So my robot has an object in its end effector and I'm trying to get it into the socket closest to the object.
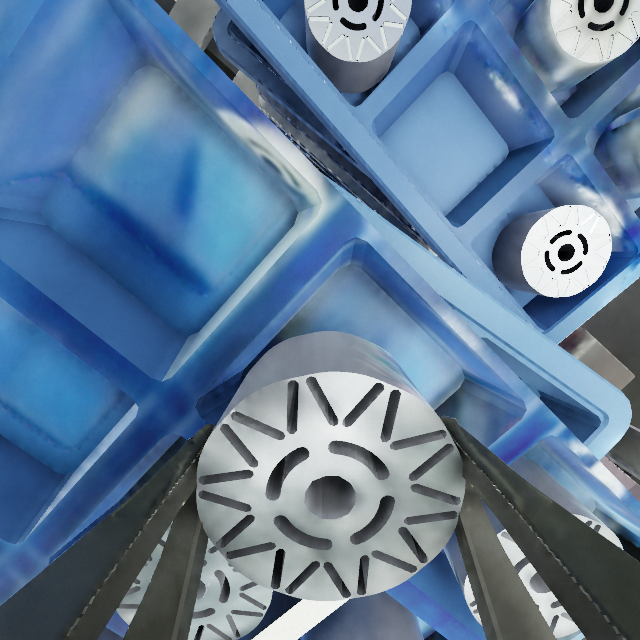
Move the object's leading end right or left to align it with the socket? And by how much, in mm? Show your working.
Leading end at x=326, y=418, socket at x=362, y=409
Gap along the axis ≈ 3.9 mm
Pushed straight in, it lands at x=326, y=413
Its miss has a component of 36.4 px left
Scale that way ≈ 2.34 px/mm
Offset = 36.4 / 2.34 = 15.6 mm
Answer: right, 15.6 mm
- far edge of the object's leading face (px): x=341, y=493
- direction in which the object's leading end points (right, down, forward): [-0.01, -0.21, 0.98]
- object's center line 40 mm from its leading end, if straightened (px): x=331, y=495
